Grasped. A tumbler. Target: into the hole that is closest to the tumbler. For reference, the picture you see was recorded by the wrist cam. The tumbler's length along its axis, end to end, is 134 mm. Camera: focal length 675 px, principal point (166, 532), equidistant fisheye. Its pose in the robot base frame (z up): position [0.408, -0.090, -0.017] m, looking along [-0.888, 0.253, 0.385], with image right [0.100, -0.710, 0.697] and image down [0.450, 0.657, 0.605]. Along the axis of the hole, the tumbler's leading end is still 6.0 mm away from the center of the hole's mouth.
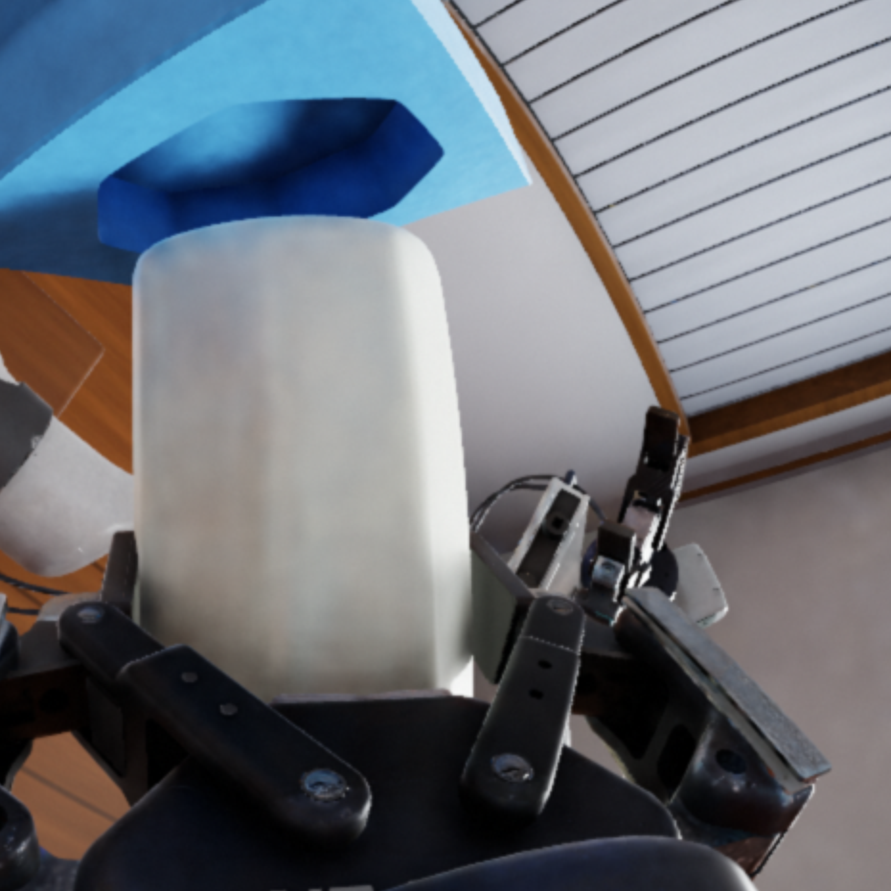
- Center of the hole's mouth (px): (269, 192)
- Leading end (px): (279, 249)
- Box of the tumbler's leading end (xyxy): [137, 212, 422, 274]
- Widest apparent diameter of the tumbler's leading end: 285 px
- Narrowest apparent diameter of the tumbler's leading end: 60 px
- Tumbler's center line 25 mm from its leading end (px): (288, 357)
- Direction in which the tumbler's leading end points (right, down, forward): [-0.08, -0.98, -0.20]
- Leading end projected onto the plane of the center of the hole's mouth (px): (273, 225)
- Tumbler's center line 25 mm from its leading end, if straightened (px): (306, 353)
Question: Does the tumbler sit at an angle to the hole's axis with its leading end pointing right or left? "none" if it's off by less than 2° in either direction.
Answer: Right
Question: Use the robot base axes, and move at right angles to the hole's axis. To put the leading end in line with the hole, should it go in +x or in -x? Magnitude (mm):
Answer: 16.9 mm +x
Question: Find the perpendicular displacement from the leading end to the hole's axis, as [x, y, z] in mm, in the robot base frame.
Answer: [16.9, -1.1, -8.8]
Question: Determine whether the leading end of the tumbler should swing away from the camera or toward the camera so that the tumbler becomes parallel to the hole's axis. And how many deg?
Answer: 7° away
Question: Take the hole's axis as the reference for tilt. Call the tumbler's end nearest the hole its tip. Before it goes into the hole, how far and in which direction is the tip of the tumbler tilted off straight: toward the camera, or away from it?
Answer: 7° toward the camera
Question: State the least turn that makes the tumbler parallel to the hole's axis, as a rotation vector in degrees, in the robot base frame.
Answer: [7, 6, -8]
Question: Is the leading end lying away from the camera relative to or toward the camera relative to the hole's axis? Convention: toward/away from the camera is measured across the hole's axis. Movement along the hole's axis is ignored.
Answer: Away
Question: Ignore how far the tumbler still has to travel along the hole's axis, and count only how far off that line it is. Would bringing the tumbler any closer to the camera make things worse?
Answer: No
